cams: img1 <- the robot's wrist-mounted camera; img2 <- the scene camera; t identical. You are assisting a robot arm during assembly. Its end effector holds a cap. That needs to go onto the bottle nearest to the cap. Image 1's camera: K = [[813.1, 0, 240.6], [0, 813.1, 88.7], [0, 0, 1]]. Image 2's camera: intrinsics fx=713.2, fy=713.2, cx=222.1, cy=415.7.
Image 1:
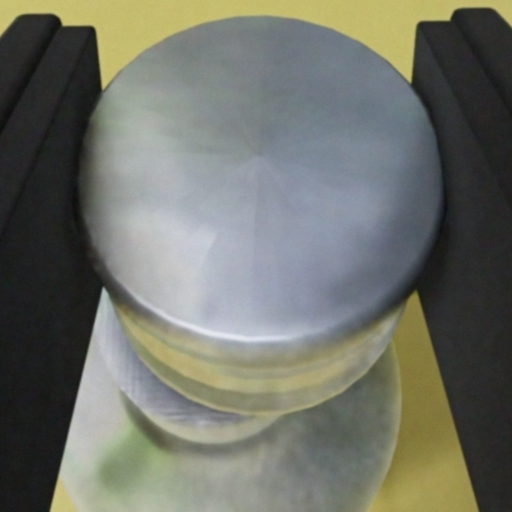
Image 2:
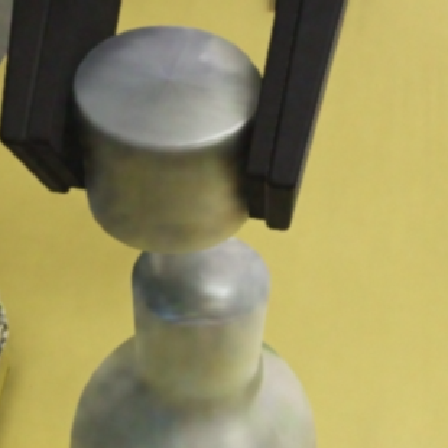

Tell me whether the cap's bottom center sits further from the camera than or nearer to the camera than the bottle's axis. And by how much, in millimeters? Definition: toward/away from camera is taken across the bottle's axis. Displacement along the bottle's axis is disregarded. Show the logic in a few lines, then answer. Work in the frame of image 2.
Image 2: bottom at (171, 196), bottle at (201, 277)
Image 1: bottom at (258, 262), bottle at (207, 303)
Let g be the gap along the axis, d the offset away from image 2's camera, and s the offset to the right in image 2
s ≈ -5.7 mm
In image 2 it looks 13.7 mm out along the axis: 0.71 g + 0.71 d + 0.02 s = 13.7
In image 1 it looks 2.7 mm out along the axis: 0.24 g - 0.97 d + 0.01 s = 2.7
Solving: g = 17.9 mm, d = 1.6 mm
Final answer: 1.6 mm further
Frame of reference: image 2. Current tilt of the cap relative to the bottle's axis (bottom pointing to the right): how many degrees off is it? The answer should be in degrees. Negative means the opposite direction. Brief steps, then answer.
Bottom at (171, 196)
20 mm back along its center line: (168, 94)
If it were straight, that would be at (170, 88)
The difference has a component of 1.7 px to the left
At about 6.68 px/mm, that's 1.7 / 6.68 = 0.3 mm
Its top leans asin(0.3 / 20) = 1° that way, so its bottom points to the right
Final answer: 1
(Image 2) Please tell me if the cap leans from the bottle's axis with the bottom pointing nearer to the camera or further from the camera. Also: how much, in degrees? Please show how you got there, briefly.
Bottom at (171, 196)
20 mm back along its center line: (168, 94)
If it were straight, that would be at (170, 88)
The difference has a component of 5.8 px nearer to the camera
At about 3.83 px/mm, that's 5.8 / 3.83 = 1.5 mm
Its top leans asin(1.5 / 20) = 4° that way, so its bottom points further from the camera
Final answer: 4° further
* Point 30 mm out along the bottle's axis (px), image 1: (190, 219)
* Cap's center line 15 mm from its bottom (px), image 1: (258, 198)
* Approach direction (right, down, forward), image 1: [0.01, 0.47, 0.88]
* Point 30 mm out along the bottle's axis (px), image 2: (206, 142)
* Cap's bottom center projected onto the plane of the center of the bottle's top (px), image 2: (172, 271)
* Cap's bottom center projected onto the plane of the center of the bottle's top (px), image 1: (257, 306)
